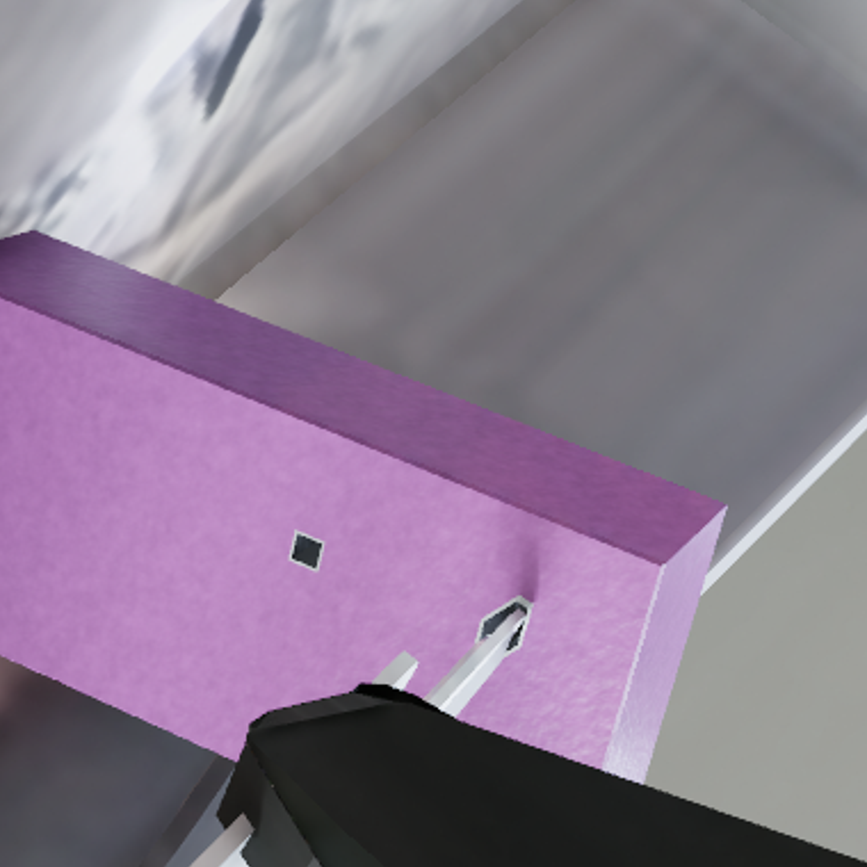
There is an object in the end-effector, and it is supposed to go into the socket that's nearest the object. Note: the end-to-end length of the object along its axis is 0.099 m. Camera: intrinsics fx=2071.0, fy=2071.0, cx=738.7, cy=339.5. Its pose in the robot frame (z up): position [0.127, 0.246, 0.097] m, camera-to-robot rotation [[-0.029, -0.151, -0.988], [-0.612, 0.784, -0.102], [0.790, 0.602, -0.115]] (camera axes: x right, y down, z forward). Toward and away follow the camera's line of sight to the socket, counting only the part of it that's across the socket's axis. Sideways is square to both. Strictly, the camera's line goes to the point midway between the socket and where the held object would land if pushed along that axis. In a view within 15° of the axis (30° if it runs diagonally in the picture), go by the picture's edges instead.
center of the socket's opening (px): (501, 633)
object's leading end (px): (517, 619)
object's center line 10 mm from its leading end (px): (480, 661)
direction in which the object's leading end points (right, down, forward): [0.23, -0.24, 0.94]
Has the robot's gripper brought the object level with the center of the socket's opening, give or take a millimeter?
yes
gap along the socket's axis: 0.4 mm
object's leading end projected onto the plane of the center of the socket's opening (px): (519, 618)
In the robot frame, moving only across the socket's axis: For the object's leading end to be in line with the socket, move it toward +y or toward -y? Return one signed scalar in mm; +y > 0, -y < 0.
2.2
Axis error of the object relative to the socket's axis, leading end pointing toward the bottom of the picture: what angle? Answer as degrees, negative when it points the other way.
-4
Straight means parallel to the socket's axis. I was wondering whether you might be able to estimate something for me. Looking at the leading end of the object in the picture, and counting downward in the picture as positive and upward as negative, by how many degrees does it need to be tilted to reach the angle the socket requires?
+4°
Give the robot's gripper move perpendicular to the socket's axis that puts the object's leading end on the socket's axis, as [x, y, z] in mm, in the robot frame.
[-1.1, 2.2, -0.6]
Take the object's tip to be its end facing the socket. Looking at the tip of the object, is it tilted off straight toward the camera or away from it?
Away
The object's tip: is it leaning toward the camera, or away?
away
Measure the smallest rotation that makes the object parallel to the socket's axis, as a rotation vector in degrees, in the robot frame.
[-2, 4, 2]
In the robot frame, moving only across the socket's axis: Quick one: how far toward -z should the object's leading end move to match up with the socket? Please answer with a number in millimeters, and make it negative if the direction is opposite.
0.6
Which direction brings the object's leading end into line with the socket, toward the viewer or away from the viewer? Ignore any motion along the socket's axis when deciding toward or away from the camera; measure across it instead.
away
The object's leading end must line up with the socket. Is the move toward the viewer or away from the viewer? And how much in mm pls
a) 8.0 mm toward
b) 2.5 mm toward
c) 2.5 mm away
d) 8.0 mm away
c
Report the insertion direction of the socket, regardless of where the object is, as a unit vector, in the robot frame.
[-0.89, -0.45, 0.00]
